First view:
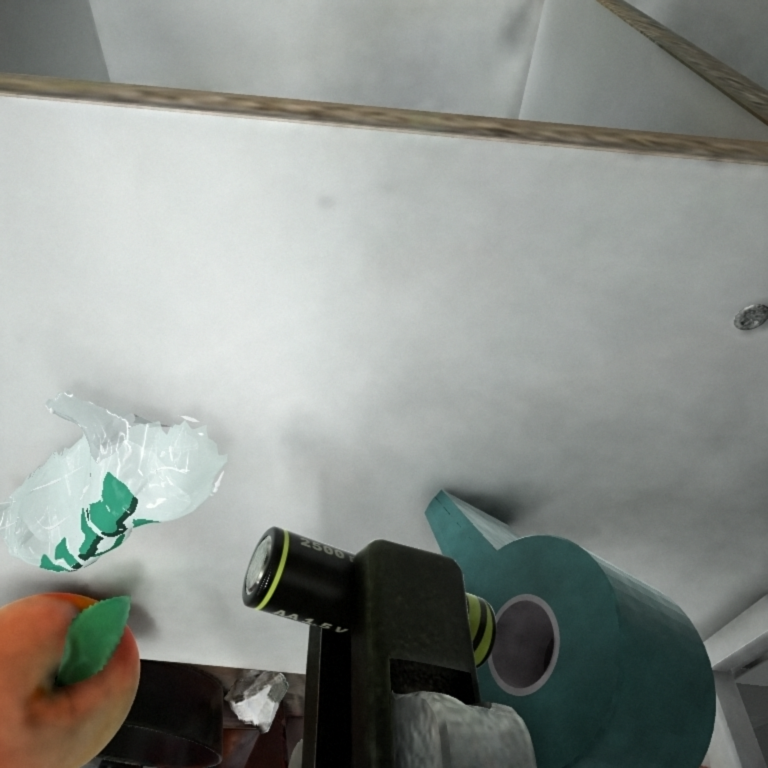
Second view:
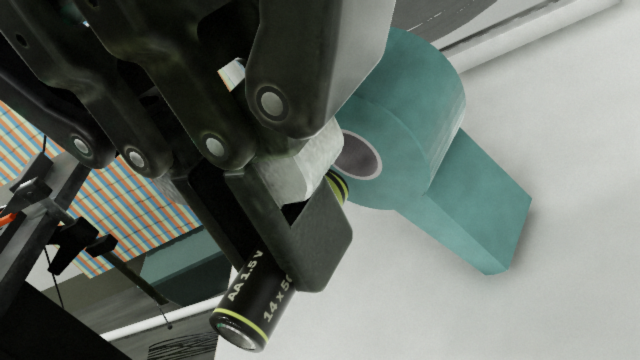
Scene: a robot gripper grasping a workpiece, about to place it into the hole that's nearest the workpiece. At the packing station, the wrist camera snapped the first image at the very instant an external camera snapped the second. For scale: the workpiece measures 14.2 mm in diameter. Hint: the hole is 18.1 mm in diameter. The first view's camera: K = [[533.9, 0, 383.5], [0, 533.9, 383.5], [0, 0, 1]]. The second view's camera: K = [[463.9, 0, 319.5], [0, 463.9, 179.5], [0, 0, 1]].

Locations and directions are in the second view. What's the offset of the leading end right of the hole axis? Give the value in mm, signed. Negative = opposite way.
-1.3
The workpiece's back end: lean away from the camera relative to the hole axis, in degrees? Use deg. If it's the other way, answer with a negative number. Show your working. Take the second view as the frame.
If it were straight, the workpiece would be seen about 58° from end-on
It's seen about 53° from end-on
Its back end leans 58 - 53 = 5° towards the camera, so its leading end points away from the camera
Final answer: -5
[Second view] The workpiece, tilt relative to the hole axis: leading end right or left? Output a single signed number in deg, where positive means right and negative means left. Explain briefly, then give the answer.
Leading end at (328, 179)
50 mm back along its center line: (236, 334)
If it were straight, that would be at (225, 333)
The difference has a component of 9.7 px right
At about 4.43 px/mm, that's 9.7 / 4.43 = 2.2 mm
Its back end leans asin(2.2 / 50) = 3° that way, so its leading end points left
Final answer: -3
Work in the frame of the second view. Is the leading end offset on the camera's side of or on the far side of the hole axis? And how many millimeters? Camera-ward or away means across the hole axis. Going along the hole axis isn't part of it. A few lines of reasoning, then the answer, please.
The second view: leading end at (328, 179), hole at (350, 155)
The first view: leading end at (480, 635), hole at (521, 642)
Let g be the gap along the axis, d the offset away from the second view's camera, and s the offset to the right in the second view
s ≈ -1.3 mm
In the second view it looks 9.1 mm out along the axis: 0.81 g + 0.58 d = 9.1
In the first view it looks 1.8 mm across the axis (down is positive): -0.94 d - 0.34 s = 1.8
Solving: g = 12.3 mm, d = -1.4 mm
Final answer: 1.4 mm to the camera's side
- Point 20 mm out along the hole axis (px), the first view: (454, 614)
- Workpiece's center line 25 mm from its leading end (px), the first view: (379, 602)
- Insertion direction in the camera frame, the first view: [0.79, 0.48, 0.38]
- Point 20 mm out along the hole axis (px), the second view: (318, 204)
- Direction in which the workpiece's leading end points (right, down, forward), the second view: [0.42, -0.69, 0.59]
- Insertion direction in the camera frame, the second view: [0.48, -0.71, 0.52]
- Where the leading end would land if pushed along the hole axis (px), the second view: (348, 150)
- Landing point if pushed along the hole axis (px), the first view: (521, 651)
